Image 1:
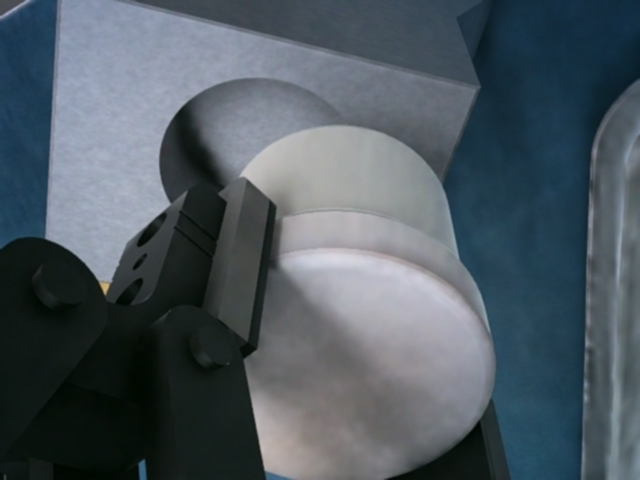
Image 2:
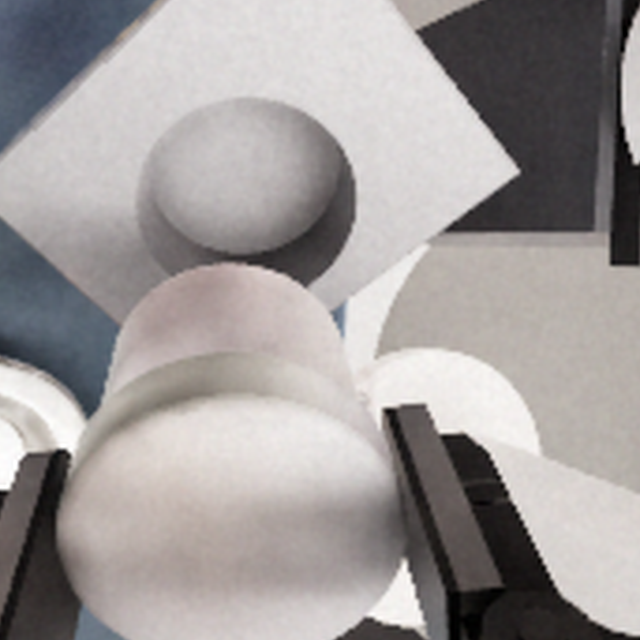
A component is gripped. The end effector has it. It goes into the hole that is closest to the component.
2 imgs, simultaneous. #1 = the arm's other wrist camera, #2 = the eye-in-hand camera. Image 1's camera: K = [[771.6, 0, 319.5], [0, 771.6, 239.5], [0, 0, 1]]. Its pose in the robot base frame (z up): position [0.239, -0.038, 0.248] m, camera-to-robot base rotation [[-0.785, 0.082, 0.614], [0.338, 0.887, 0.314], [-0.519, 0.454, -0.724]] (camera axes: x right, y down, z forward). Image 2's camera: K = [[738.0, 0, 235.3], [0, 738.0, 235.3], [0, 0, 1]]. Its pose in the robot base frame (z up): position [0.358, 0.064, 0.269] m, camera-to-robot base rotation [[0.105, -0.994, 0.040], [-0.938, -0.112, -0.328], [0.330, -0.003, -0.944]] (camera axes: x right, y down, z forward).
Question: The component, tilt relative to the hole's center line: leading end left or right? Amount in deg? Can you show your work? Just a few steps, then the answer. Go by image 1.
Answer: Leading end at (337, 219)
30 mm back along its center line: (336, 308)
If it were straight, that would be at (337, 309)
The difference has a component of 0.8 px left
At about 5.42 px/mm, that's 0.8 / 5.42 = 0.1 mm
Its back end leans asin(0.1 / 30) = 0° that way
Answer: 0°
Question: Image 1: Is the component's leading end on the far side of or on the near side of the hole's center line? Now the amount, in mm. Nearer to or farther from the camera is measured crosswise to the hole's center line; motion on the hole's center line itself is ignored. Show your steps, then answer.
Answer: Image 1: leading end at (337, 219), hole at (261, 173)
Image 2: leading end at (229, 361), hole at (246, 206)
Let g be the gap along the axis, d the offset away from image 1's camera, and s the offset to the right in image 1
s ≈ 18.9 mm
In image 1 it looks 6.8 mm out along the axis: 0.51 g + 0.86 d - 0.08 s = 6.8
In image 2 it looks 31.8 mm out along the axis: 0.37 g - 0.65 d + 0.66 s = 31.8
Solving: g = 33.9 mm, d = -10.4 mm
Answer: near side, 10.4 mm
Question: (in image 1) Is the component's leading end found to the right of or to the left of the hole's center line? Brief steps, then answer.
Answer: Leading end at (337, 219), hole at (261, 173)
Gap along the axis ≈ 34.0 mm
Pushed straight in, it lands at (338, 145)
Its miss has a component of 74.0 px right
Scale that way ≈ 3.92 px/mm
Offset = 74.0 / 3.92 = 18.9 mm
Answer: right
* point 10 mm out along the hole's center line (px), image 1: (258, 194)
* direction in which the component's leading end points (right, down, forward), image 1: [0.03, -0.57, 0.82]
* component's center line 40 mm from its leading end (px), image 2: (232, 502)
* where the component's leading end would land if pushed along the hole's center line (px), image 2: (228, 285)
